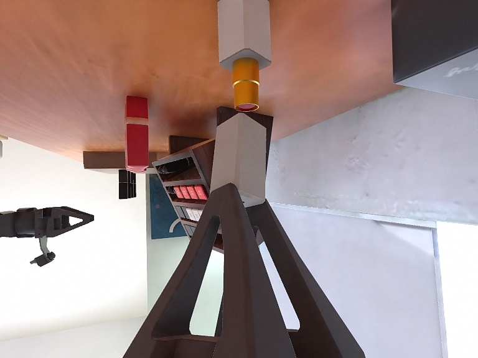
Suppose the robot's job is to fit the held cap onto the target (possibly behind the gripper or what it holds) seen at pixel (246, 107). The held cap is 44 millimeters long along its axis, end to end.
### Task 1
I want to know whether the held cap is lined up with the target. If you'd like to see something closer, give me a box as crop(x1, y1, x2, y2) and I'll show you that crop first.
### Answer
crop(180, 70, 300, 190)
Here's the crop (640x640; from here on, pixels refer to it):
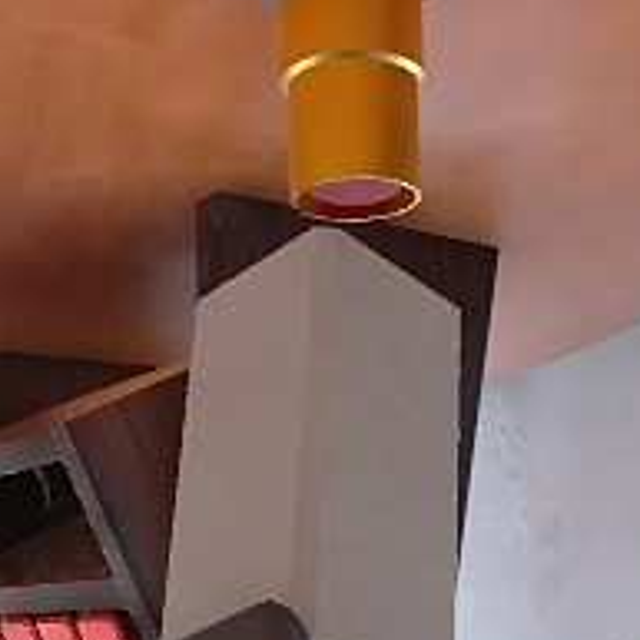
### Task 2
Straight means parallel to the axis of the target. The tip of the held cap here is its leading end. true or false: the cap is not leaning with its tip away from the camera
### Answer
false
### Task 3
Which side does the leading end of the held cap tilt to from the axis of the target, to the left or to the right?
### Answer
Right
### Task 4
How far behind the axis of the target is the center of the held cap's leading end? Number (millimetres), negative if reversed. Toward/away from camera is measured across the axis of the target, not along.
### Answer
8.9
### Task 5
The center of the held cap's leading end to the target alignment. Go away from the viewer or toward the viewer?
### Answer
Toward
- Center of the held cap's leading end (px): [328, 311]
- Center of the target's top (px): [355, 200]
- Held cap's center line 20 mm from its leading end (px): [318, 477]
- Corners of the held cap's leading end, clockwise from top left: [187, 307], [326, 219], [470, 316], [330, 386]
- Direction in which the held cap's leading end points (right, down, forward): [0.06, -0.92, 0.39]
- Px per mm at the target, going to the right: 10.0
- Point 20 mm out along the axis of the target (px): [361, 398]
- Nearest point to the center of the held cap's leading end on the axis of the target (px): [358, 288]
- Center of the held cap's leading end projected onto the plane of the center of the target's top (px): [325, 228]
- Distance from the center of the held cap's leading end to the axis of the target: 9.4 mm
